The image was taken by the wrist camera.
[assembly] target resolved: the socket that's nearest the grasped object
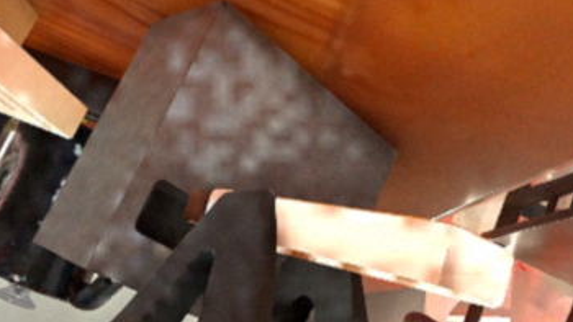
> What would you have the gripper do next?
Twist the grasped object 10.0° clockwise, as seen from its back end. Shift the grasped object 4.2 mm toward the bottom of the picture and 5.4 mm to the near side. Then guide it straight in.
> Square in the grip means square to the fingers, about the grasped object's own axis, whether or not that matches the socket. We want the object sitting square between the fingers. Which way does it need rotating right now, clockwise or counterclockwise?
It needs rotating clockwise, by 11.2°.
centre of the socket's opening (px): (184, 224)
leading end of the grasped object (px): (215, 213)
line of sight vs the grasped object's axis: 33.6°
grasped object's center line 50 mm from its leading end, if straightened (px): (364, 244)
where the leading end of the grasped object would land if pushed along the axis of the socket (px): (207, 211)
